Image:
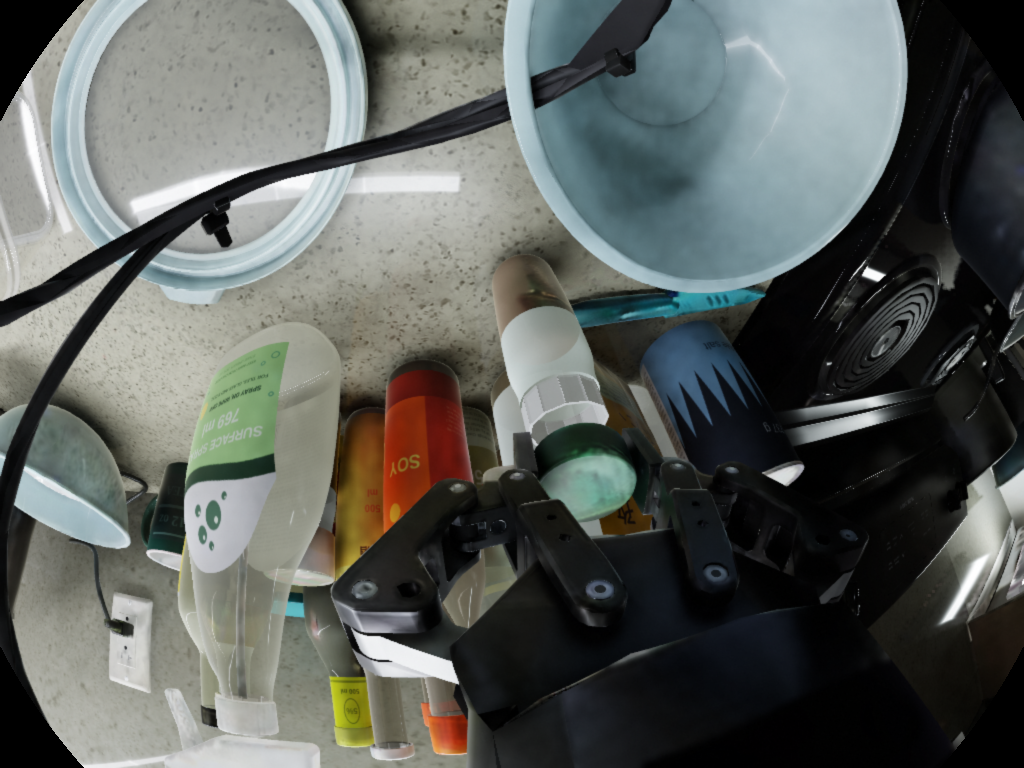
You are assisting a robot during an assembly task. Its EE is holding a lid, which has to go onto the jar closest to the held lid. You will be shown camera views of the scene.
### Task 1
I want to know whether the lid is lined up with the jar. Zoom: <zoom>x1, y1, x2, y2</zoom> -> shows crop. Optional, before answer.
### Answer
<zoom>490, 370, 680, 560</zoom>
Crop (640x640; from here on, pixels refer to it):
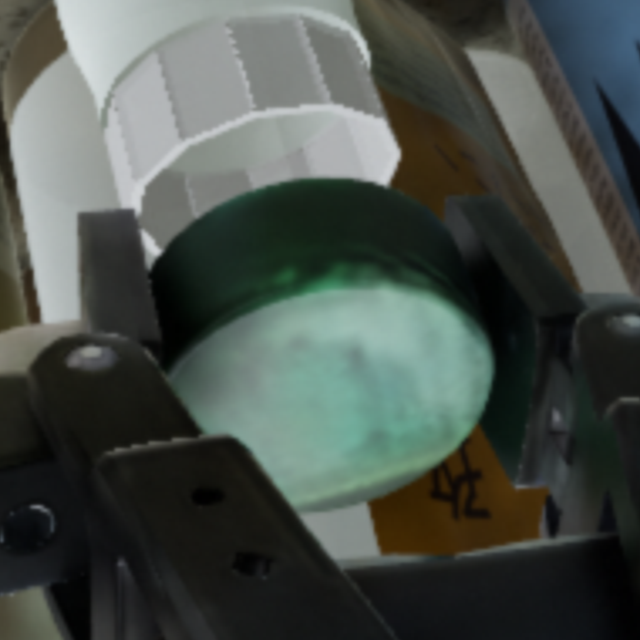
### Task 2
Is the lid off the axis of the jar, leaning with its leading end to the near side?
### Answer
no
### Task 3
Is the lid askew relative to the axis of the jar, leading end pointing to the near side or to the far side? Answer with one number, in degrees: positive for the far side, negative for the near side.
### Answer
20
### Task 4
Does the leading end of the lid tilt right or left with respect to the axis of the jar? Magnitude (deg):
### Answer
right, 3°
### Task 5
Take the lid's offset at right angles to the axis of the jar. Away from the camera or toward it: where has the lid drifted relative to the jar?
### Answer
Away from it
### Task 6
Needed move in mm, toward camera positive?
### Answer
4 mm
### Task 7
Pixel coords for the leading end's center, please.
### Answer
(301, 306)
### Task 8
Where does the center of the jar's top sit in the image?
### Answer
(264, 191)
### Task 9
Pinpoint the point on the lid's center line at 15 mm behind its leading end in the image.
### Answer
(321, 396)
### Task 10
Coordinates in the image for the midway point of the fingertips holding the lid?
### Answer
(287, 269)
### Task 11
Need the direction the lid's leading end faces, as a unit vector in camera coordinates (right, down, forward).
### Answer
[-0.03, -0.54, 0.84]
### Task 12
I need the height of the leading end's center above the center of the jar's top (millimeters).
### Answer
15 mm
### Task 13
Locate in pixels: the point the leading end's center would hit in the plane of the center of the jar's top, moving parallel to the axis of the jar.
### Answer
(270, 204)
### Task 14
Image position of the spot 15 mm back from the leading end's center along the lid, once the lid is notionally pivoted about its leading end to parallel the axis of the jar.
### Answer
(333, 415)
